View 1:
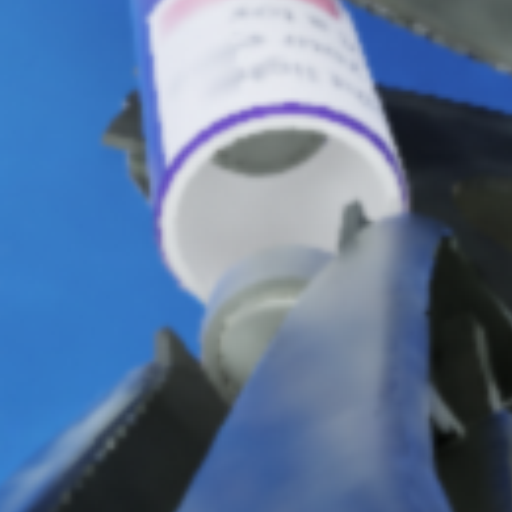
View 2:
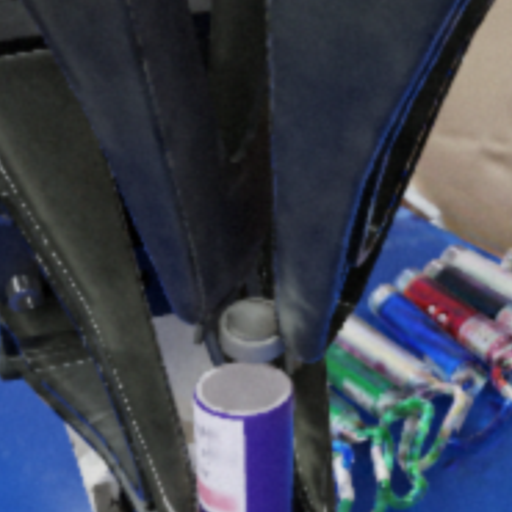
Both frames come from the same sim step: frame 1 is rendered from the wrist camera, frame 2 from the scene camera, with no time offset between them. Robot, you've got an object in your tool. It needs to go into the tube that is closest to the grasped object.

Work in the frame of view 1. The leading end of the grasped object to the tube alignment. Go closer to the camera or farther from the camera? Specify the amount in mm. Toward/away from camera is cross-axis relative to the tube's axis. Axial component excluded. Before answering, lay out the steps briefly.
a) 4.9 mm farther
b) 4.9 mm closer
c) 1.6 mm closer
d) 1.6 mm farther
View 1: leading end at (297,323), tube at (281,220)
View 2: leading end at (254,339), tube at (243,388)
Let g be the gap along the axis, d the offset away from view 1's camera, and s the offset to the right in view 1
s ≈ -0.4 mm
In view 1 it looks 4.9 mm out along the axis: 0.53 g + 0.85 d = 4.9
In view 2 it looks 5.9 mm out along the axis: 0.83 g + 0.36 d + 0.43 s = 5.9
Solving: g = 6.6 mm, d = 1.6 mm
=> c
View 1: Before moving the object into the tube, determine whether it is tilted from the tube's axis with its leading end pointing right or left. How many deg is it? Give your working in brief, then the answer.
Leading end at (297,323)
10 mm back along its center line: (277,439)
If it were straight, that would be at (328,456)
The difference has a component of 45.6 px left
At about 23.51 px/mm, that's 45.6 / 23.51 = 1.9 mm
Its tail end leans asin(1.9 / 10) = 11° that way, so its leading end points right
=> Right, 11°
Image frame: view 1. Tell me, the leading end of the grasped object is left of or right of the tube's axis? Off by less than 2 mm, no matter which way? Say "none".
none
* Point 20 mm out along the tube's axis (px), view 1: (341,476)
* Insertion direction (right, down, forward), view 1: [-0.11, -0.54, 0.84]
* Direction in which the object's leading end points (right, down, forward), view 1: [0.11, -0.46, 0.88]
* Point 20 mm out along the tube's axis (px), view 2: (237,240)
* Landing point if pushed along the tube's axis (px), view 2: (255,383)
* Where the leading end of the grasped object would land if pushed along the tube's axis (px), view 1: (281,251)
